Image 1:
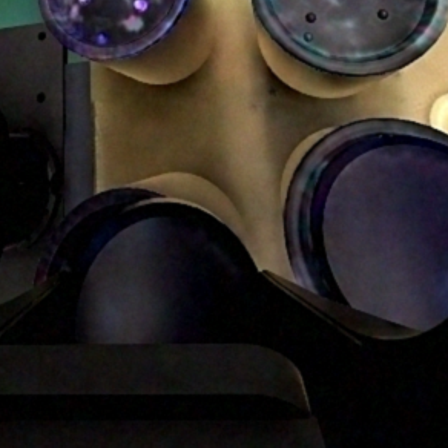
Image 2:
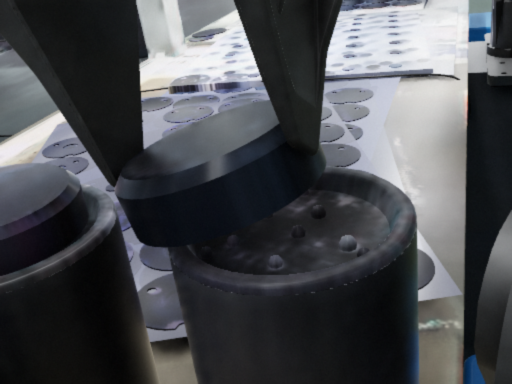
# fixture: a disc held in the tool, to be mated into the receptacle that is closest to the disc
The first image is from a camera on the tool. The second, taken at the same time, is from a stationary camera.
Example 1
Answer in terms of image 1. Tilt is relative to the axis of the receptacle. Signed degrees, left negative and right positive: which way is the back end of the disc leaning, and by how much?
+14.2°
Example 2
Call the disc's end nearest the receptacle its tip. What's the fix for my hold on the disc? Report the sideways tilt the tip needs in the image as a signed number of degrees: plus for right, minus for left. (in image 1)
14.2°
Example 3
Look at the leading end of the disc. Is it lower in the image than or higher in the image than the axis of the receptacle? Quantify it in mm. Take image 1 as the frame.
Higher, 5.1 mm
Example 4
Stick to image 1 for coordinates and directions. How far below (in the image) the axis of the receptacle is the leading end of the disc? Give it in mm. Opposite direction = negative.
-5.1
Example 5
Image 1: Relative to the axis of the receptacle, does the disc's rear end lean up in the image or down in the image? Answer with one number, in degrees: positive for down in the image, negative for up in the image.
-1.1
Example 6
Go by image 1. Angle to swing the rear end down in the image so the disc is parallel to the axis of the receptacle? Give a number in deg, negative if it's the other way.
1.1
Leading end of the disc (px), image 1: x=165, y=302
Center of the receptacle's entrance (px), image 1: x=126, y=309
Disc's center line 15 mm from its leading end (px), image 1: x=167, y=319
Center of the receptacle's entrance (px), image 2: x=288, y=214
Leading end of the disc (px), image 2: x=229, y=192
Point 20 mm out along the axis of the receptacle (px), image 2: x=281, y=150
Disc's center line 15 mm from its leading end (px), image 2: x=210, y=145
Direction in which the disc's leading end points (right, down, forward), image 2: [0.36, 0.87, 0.33]
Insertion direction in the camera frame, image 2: [0.13, 0.90, 0.42]
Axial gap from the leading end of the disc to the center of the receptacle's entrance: 8.7 mm
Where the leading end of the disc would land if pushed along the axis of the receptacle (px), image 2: x=234, y=218
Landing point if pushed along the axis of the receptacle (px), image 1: x=171, y=294
